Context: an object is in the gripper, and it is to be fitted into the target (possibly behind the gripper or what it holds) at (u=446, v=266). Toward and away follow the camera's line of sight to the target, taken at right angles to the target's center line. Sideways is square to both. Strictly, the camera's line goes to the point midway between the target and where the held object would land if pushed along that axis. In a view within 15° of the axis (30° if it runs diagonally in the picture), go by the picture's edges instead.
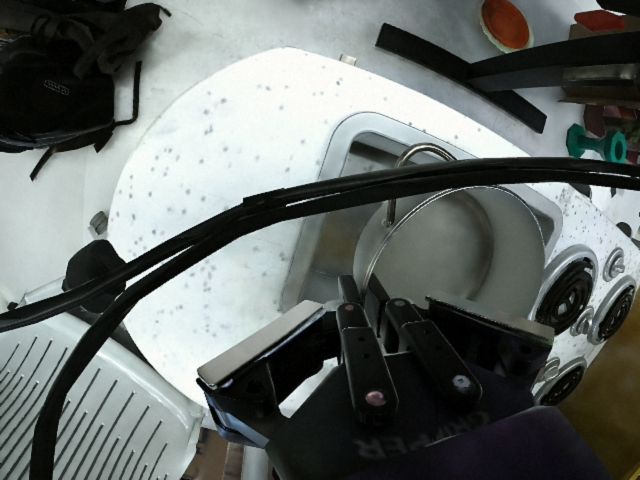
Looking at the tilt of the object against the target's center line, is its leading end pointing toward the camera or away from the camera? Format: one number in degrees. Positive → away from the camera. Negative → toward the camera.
3
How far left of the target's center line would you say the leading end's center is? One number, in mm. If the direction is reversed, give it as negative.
7.5
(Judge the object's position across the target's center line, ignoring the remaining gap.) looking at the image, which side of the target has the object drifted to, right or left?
left
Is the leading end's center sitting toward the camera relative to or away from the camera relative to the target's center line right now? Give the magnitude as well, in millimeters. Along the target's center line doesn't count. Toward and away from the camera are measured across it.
Toward, 32.0 mm
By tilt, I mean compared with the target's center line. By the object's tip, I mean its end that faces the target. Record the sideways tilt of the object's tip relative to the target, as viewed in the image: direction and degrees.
Left, 4°
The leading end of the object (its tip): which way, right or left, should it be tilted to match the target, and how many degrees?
Right, 4°
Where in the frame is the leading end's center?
[427, 258]
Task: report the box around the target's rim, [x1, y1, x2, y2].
[293, 126, 557, 347]
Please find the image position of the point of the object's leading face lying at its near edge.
[382, 212]
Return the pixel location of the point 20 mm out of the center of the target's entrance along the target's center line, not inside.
[456, 277]
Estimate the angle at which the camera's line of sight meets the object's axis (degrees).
33°
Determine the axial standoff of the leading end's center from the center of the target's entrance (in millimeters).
17.1 mm
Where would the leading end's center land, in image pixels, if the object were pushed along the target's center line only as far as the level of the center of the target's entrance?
[419, 249]
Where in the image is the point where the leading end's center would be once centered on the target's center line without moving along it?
[454, 276]
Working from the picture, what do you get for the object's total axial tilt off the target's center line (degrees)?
5°
